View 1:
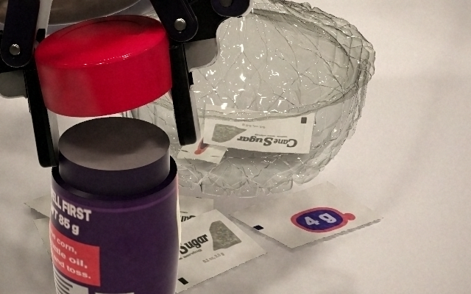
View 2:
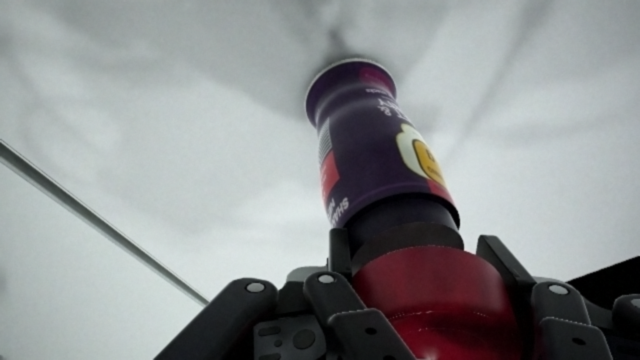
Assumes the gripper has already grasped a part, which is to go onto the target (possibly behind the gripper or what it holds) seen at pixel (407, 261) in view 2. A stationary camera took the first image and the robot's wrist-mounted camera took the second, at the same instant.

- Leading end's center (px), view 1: (110,89)
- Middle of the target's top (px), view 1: (114,142)
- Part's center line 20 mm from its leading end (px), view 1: (99,40)
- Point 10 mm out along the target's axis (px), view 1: (113,119)
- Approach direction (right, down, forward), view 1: [-0.02, 0.88, 0.48]
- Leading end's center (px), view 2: (422,300)
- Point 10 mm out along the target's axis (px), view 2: (415,285)
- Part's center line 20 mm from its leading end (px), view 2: (432,358)
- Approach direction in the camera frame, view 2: [-0.14, -0.67, 0.73]
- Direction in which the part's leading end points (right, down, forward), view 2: [0.04, -0.61, 0.79]
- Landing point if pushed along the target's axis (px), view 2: (405,252)
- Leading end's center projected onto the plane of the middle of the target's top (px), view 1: (110,135)
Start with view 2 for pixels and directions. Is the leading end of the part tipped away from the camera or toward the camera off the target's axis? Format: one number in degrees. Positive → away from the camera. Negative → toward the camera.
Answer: 8
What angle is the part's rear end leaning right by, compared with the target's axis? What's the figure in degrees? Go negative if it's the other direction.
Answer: -8
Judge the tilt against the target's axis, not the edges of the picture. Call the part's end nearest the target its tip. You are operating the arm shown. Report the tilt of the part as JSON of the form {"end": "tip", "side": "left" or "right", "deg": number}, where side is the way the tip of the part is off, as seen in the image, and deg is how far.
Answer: {"end": "tip", "side": "right", "deg": 8}
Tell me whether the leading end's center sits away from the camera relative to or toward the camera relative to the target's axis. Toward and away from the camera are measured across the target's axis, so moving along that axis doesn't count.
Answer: Toward
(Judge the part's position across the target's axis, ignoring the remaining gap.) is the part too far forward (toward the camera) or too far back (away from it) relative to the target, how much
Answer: too far forward, 5.9 mm
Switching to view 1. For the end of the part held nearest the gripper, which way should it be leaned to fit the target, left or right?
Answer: right
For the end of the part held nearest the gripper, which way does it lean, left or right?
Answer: left
